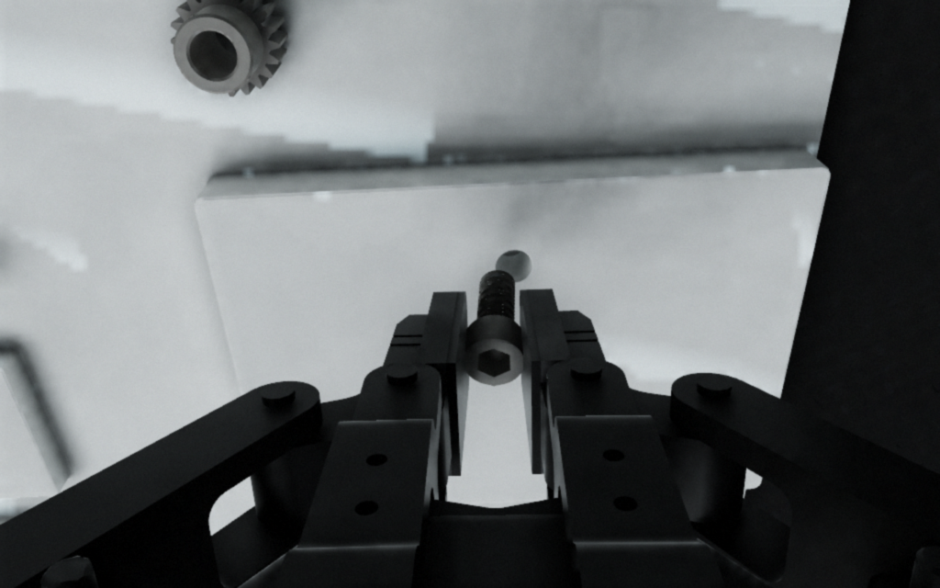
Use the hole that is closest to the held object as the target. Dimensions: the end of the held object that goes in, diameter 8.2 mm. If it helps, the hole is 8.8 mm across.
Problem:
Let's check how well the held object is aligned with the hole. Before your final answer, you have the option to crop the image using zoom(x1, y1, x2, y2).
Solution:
zoom(390, 220, 560, 390)
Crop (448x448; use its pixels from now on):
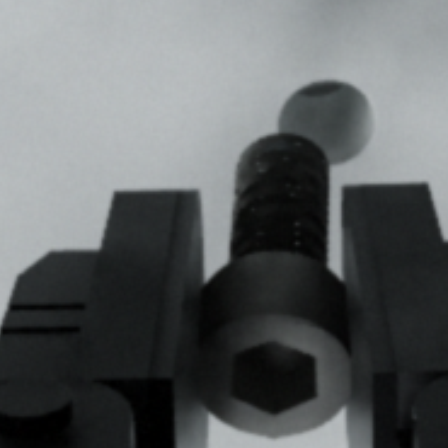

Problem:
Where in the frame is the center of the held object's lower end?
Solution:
(282, 167)

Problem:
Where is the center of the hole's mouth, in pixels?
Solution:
(327, 124)

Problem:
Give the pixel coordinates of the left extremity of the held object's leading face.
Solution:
(236, 172)

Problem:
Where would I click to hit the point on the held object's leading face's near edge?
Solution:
(276, 129)

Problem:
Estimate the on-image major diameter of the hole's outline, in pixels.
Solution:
96 px

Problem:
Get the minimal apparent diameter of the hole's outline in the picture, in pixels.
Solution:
82 px

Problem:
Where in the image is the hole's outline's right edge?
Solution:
(374, 116)

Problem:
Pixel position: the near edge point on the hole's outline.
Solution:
(321, 82)

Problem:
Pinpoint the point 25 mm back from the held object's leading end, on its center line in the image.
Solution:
(274, 351)

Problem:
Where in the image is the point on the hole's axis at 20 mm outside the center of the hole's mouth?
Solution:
(346, 237)

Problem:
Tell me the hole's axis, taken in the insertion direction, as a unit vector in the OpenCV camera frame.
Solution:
[-0.03, -0.52, 0.86]

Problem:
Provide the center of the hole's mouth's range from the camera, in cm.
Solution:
18.7 cm

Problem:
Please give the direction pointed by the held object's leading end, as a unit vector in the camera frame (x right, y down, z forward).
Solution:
[0.06, -0.59, 0.81]

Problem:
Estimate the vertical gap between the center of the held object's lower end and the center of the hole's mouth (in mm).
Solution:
11.8 mm

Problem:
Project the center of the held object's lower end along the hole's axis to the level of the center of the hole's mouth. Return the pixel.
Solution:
(274, 104)

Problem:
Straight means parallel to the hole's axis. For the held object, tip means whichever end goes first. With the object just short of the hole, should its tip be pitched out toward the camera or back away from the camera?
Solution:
Back away from the camera

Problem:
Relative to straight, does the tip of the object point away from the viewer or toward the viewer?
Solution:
toward

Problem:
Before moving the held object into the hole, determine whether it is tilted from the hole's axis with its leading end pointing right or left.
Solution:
right

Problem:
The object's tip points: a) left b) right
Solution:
b

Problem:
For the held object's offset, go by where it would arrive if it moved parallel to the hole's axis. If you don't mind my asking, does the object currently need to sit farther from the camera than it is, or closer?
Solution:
farther

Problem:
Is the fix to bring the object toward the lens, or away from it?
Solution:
Away from the lens, 3.0 mm.

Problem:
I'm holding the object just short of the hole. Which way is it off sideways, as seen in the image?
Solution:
Left.

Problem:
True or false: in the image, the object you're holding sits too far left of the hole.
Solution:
True

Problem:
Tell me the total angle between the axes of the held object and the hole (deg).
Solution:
7 deg
